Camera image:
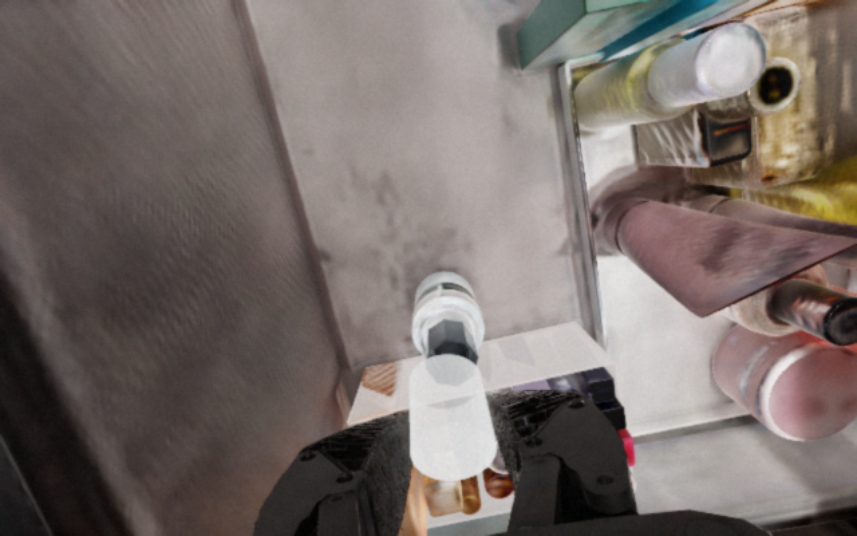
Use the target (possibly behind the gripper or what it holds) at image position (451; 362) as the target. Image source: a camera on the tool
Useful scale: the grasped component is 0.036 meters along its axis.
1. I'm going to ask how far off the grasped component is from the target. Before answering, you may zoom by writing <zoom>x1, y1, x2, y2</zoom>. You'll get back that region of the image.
<zoom>340, 300, 550, 510</zoom>
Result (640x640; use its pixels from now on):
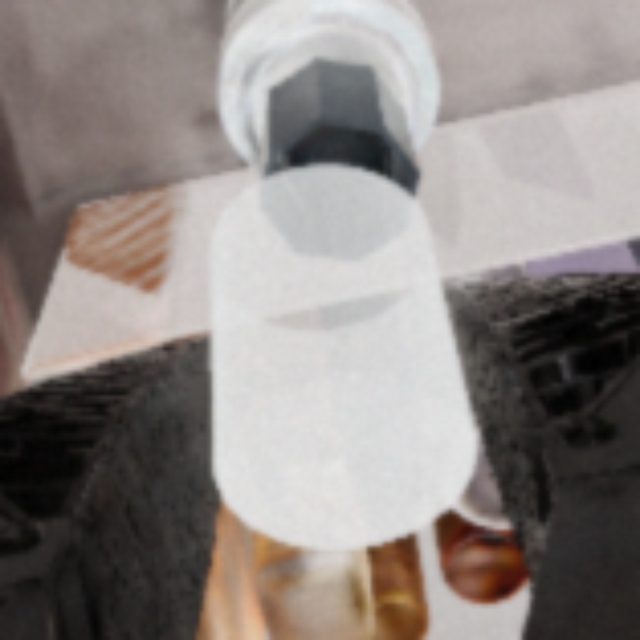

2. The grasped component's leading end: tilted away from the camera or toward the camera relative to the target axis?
Toward

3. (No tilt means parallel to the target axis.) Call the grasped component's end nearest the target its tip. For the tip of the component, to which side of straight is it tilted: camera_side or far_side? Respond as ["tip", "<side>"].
["tip", "camera_side"]

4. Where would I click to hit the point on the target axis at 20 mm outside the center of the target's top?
[346, 254]

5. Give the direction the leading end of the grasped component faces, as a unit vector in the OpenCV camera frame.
[-0.05, -0.48, 0.87]

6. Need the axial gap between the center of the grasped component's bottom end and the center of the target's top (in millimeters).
23.0 mm

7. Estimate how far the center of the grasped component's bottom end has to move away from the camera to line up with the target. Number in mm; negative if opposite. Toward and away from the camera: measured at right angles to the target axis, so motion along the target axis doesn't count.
+2.6

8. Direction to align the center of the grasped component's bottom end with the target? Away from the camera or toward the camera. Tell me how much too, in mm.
Away, 2.6 mm

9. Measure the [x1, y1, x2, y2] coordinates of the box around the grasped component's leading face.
[209, 165, 430, 330]

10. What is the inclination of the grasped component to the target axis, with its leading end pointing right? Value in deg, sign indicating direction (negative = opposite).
-2

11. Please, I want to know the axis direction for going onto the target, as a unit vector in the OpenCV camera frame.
[0.00, -0.25, 0.97]

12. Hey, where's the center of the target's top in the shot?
[339, 190]

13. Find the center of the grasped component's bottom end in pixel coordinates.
[320, 251]

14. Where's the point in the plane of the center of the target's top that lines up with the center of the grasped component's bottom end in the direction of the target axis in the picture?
[314, 176]

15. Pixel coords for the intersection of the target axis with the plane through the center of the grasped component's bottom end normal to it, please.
[347, 265]

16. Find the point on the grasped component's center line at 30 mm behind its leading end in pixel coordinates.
[341, 428]
